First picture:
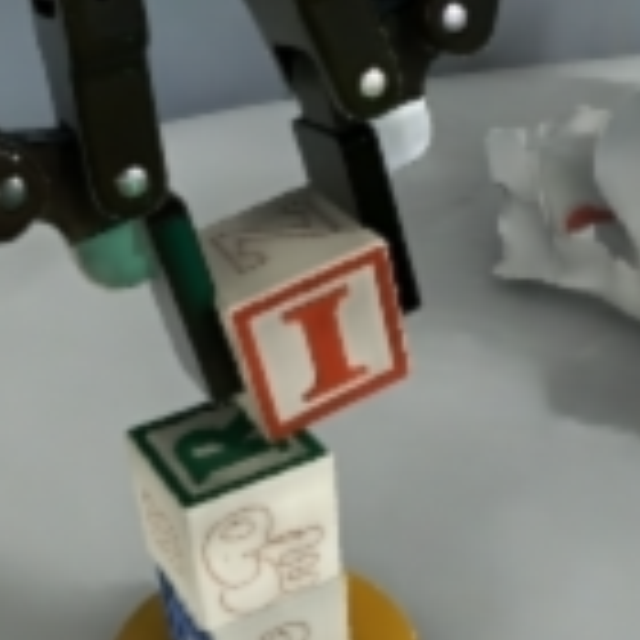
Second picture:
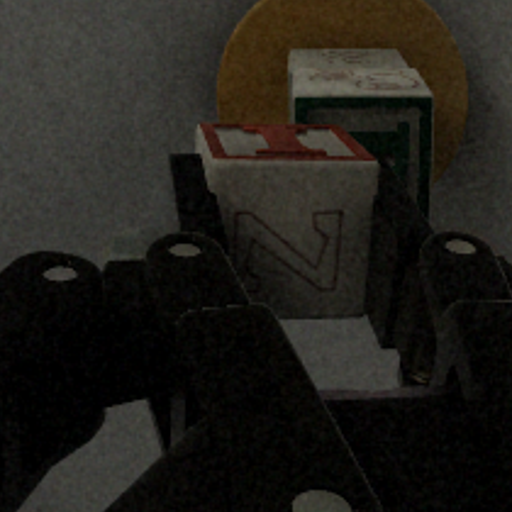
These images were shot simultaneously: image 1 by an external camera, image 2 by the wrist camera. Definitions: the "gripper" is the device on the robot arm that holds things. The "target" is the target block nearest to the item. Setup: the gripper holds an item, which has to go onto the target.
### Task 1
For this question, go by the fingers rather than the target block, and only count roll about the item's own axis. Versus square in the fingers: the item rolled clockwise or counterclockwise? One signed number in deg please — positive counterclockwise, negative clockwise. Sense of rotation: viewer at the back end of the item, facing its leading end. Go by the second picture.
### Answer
-0.1

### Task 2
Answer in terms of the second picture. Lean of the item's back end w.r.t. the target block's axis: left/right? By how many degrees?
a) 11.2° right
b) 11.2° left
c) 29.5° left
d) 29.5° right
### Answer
a

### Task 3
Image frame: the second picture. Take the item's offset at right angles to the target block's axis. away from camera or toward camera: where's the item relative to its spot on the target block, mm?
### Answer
away from camera, 3.9 mm

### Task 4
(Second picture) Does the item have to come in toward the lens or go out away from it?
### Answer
in

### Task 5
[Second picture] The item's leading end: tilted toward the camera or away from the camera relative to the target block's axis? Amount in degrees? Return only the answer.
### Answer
Away, 0.9°

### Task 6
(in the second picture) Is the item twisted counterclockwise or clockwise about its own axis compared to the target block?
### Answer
Clockwise
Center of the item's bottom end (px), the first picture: [307, 371]
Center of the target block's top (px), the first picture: [224, 440]
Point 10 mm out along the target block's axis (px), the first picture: [219, 395]
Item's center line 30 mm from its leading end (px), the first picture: [272, 240]
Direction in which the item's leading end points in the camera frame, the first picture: [0.15, 0.69, 0.71]
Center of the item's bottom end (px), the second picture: [266, 193]
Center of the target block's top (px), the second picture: [363, 163]
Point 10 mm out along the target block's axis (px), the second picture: [366, 178]
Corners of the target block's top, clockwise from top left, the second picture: [291, 94], [435, 93], [430, 230], [292, 231]
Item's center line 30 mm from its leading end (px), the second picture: [292, 243]
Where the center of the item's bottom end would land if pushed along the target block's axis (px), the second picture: [267, 185]
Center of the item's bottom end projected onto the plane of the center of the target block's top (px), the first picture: [309, 394]

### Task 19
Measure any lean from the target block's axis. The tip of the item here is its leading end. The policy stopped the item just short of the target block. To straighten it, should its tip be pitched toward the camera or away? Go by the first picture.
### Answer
Its tip should be pitched toward the camera.

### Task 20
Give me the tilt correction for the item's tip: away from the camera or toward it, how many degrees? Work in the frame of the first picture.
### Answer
Toward the camera, 5.9°
